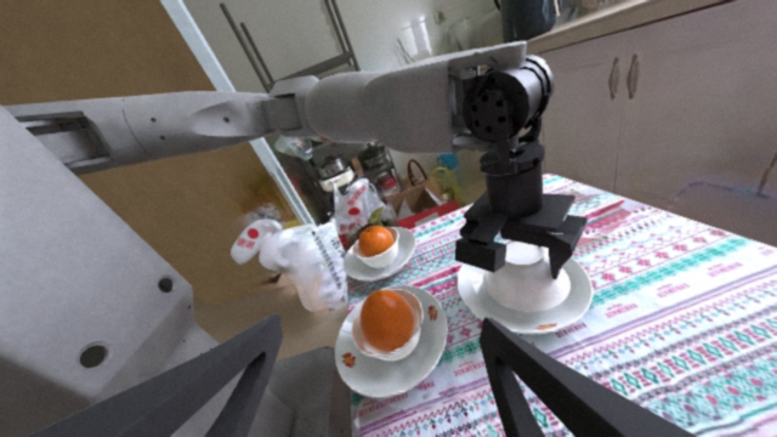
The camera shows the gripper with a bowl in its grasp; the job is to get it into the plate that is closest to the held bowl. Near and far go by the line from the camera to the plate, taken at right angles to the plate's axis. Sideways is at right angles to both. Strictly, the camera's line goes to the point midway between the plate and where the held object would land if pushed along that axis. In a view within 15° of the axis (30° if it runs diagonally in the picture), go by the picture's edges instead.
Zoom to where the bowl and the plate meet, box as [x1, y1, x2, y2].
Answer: [350, 147, 640, 437]
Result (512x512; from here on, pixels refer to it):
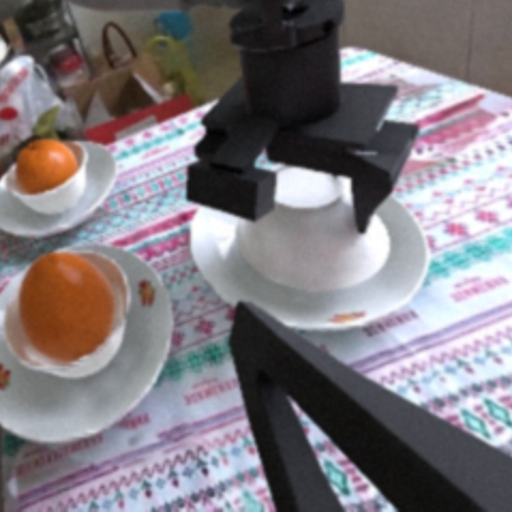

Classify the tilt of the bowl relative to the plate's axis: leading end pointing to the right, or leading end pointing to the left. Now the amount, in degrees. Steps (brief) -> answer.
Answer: Leading end at [306, 234]
50 mm back along its center line: [302, 189]
If it were straight, that would be at [301, 189]
The difference has a component of 0.9 px to the right
At about 1.46 px/mm, that's 0.9 / 1.46 = 0.6 mm
Its rear end leans asin(0.6 / 50) = 1° that way, so its leading end points to the left
Answer: 1 degree left
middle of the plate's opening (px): [294, 232]
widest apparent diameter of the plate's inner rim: 235 px
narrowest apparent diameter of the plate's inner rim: 156 px
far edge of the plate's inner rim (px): [287, 167]
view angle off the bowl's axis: 43 degrees
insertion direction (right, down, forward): [0.34, 0.82, 0.47]
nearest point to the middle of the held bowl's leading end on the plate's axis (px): [293, 229]
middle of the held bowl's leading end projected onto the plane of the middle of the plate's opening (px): [306, 237]
